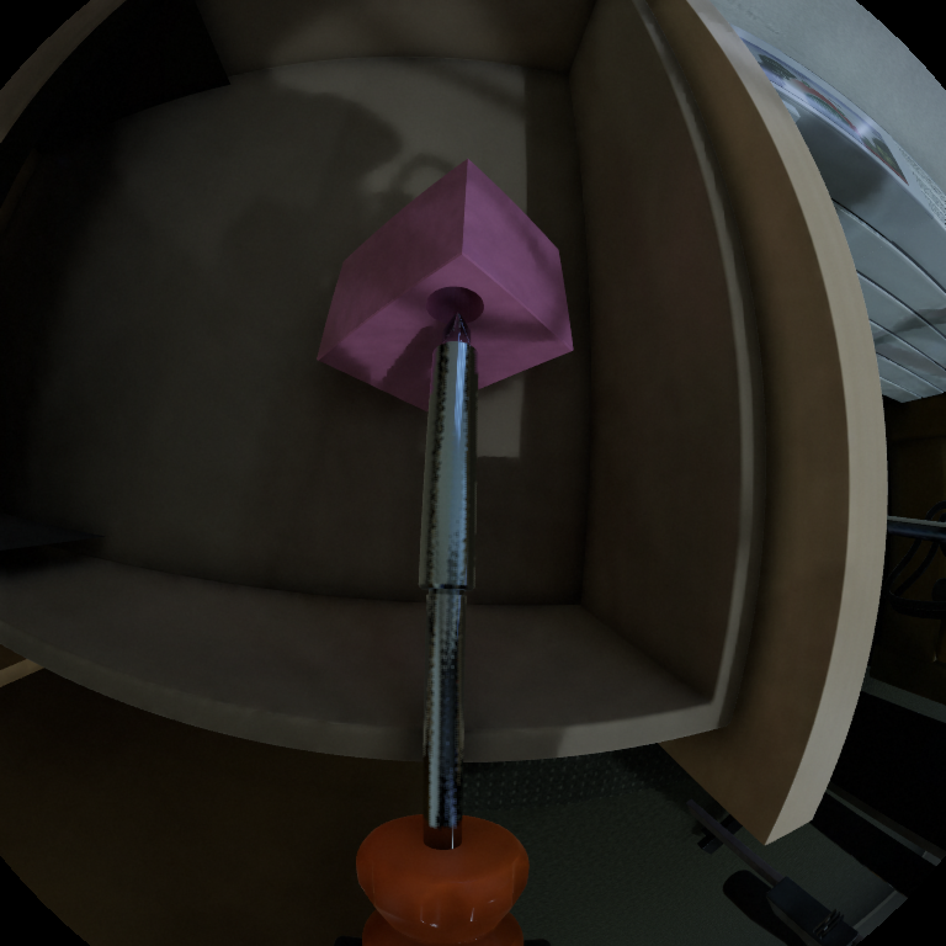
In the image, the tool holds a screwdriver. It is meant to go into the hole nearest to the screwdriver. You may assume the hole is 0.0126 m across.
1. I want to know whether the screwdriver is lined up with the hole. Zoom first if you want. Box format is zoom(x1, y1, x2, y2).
zoom(350, 260, 530, 440)
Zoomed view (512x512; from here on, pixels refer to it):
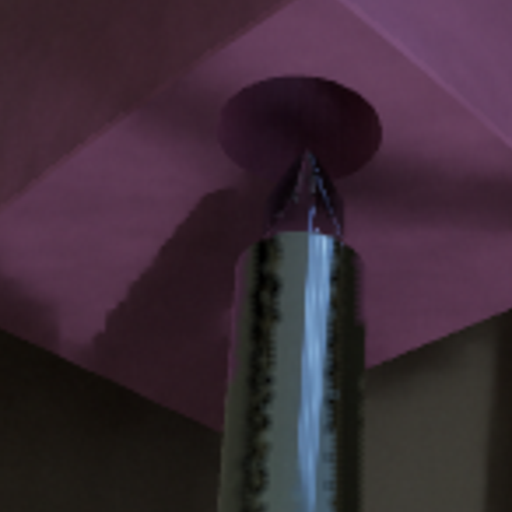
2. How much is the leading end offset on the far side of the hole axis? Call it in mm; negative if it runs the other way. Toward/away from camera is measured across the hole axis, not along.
2.1
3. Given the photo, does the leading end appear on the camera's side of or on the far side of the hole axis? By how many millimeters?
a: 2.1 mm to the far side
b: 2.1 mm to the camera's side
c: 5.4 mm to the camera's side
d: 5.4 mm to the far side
a
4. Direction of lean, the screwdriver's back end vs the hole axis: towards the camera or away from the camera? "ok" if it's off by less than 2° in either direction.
ok
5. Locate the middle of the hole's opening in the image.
[299, 132]
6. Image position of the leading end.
[307, 153]
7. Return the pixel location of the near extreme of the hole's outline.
[302, 75]
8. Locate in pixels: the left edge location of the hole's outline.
[215, 129]
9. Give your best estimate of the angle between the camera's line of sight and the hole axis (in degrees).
48
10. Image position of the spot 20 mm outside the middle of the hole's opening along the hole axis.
[286, 352]
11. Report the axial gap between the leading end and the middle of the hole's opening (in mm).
0.3
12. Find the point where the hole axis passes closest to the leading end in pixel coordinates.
[298, 135]
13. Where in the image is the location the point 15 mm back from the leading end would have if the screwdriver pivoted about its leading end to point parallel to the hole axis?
[299, 312]
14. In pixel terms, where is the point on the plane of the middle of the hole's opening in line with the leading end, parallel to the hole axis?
[307, 150]
